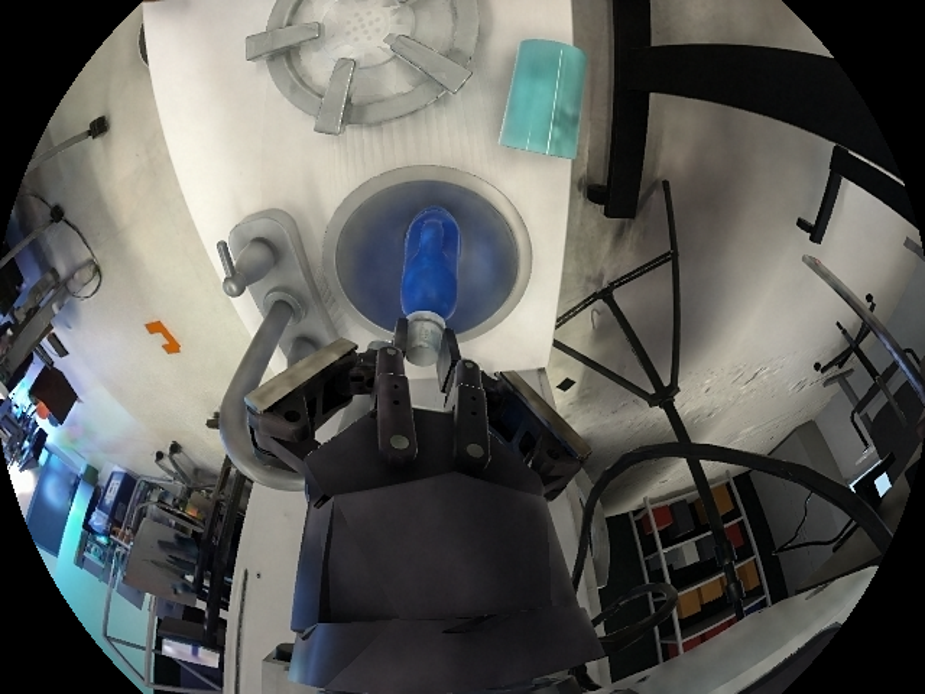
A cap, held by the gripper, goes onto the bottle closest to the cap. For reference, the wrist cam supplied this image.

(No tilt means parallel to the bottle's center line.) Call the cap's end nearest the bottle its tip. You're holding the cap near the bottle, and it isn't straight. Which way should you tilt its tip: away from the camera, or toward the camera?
away
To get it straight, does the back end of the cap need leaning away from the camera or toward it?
Toward the camera
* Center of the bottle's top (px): [428, 308]
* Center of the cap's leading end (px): [424, 325]
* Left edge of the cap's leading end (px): [403, 323]
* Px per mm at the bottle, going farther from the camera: 1.2
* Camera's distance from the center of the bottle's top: 21.1 cm
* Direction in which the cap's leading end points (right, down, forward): [-0.01, -0.77, 0.64]
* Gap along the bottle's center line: 17.2 mm
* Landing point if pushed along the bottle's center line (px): [425, 308]
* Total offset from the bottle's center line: 2.0 mm
